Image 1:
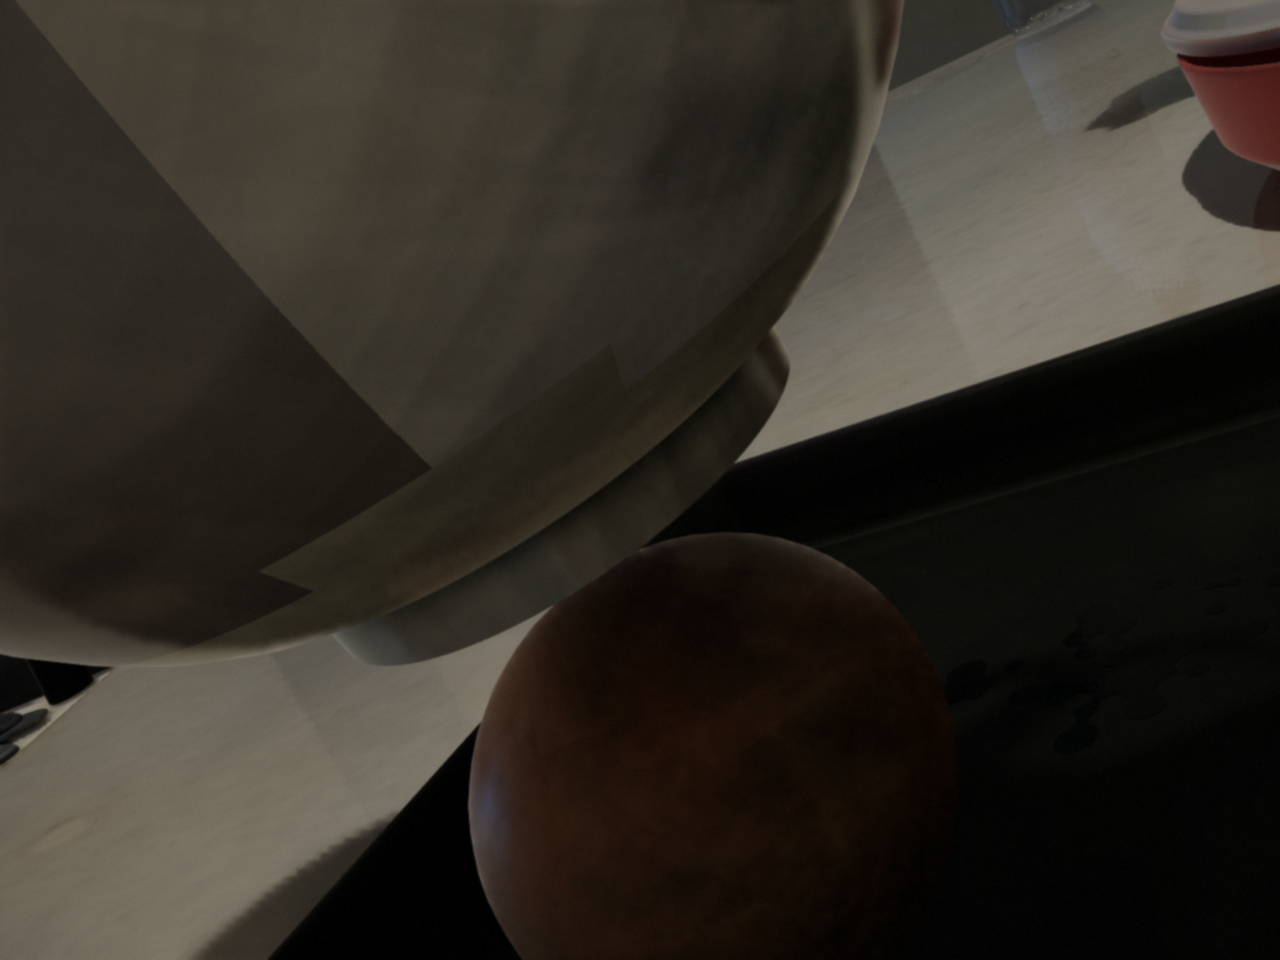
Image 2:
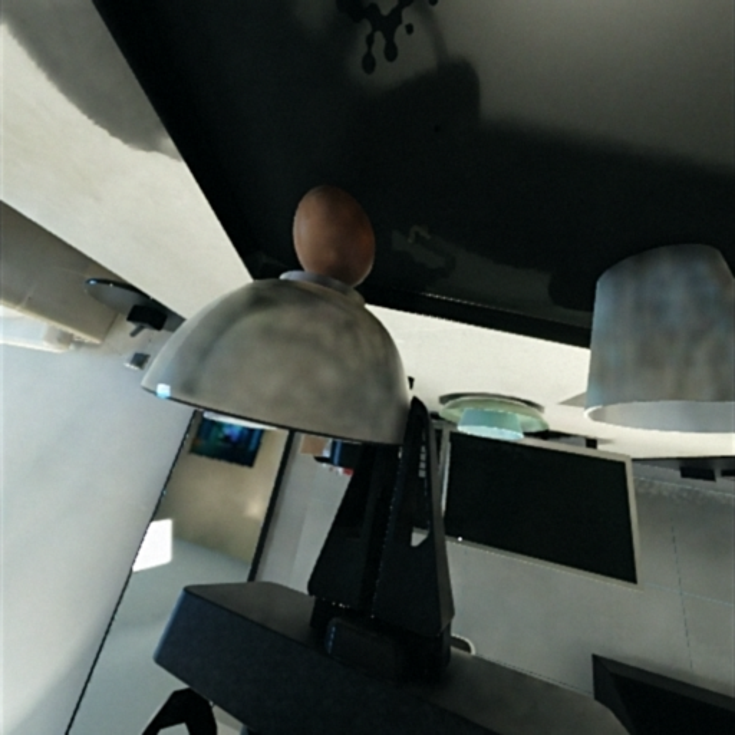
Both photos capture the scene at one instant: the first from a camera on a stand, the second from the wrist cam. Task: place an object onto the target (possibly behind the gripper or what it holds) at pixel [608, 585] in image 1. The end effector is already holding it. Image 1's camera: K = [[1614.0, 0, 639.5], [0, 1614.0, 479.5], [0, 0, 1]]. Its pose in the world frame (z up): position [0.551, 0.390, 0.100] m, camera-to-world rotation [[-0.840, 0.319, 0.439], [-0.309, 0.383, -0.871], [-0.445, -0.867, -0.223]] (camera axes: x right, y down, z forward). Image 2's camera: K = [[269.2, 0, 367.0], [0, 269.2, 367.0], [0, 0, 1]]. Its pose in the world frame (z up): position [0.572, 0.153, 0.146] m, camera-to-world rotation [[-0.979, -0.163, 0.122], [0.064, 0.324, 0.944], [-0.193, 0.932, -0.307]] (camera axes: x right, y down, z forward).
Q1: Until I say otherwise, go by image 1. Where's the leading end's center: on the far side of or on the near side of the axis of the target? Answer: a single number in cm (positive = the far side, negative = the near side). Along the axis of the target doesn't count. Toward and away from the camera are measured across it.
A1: -0.1
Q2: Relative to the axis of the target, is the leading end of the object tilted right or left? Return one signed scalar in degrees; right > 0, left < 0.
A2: 7
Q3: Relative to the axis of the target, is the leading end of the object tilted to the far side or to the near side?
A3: Far side
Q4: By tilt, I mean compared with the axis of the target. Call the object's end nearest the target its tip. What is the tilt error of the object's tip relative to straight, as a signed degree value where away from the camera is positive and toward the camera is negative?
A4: +6°
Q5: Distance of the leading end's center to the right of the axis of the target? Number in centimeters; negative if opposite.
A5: 0.0
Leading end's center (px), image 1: (560, 487)
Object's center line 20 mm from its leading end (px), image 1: (426, 296)
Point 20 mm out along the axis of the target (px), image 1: (502, 383)
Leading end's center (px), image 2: (323, 294)
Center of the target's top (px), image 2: (327, 278)
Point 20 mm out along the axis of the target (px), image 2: (317, 311)
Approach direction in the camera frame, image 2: [0.19, -0.93, 0.31]
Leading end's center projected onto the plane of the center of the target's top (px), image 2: (328, 279)
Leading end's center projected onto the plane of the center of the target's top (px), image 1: (612, 585)
